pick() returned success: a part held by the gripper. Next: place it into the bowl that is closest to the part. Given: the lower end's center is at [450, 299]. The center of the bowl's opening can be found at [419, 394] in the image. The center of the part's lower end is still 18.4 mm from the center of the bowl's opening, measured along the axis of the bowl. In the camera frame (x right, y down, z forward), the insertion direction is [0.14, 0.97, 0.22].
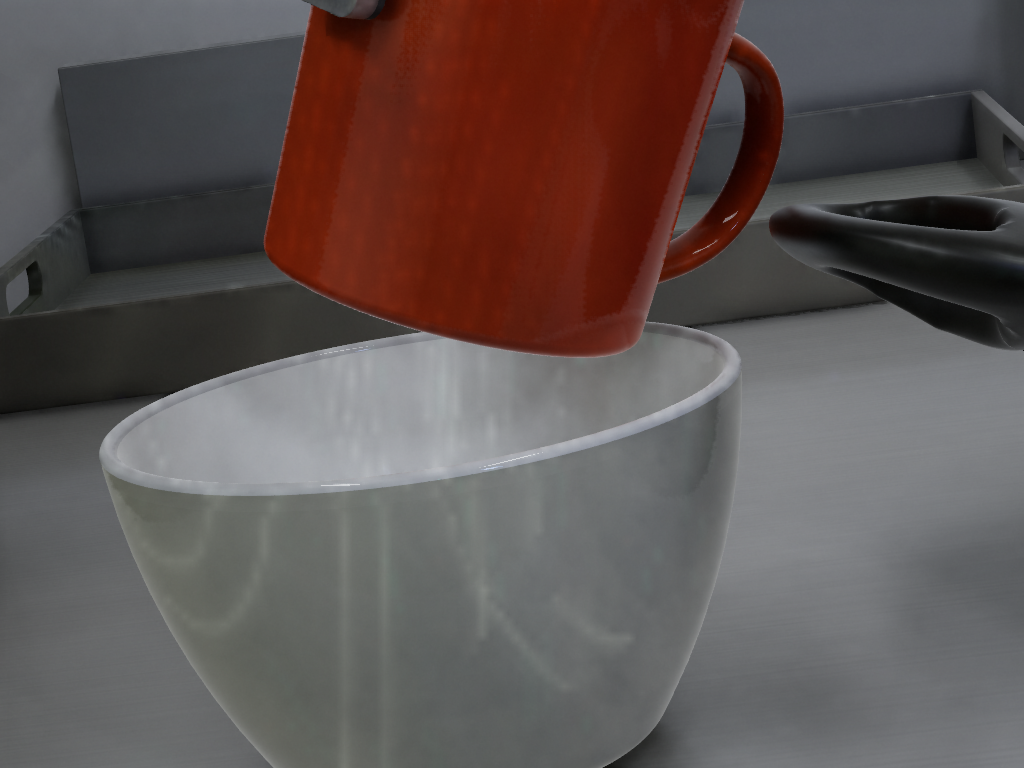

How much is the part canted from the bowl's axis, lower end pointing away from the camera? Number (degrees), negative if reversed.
3

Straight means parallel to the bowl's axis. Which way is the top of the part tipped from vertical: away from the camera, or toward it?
toward

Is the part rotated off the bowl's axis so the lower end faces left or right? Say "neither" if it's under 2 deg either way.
Left

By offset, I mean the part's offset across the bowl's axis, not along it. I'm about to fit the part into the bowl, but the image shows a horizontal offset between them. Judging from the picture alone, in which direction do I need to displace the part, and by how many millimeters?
Left, 9 mm.

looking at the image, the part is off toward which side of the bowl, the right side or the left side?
the right side

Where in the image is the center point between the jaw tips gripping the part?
[353, 13]

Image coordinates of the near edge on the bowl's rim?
[427, 468]

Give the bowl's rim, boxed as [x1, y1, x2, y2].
[113, 322, 723, 482]

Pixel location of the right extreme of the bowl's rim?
[723, 349]

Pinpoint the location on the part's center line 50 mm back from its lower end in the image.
[510, 59]

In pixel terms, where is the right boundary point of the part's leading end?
[634, 341]

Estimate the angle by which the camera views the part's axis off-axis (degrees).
78 deg

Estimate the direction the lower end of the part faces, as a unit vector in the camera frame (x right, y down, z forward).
[-0.24, 0.94, 0.23]

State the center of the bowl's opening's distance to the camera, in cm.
55.3 cm

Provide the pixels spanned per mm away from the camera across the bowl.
1.1

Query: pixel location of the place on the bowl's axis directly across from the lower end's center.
[406, 306]

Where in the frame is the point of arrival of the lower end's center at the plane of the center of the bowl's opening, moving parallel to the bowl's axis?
[463, 386]
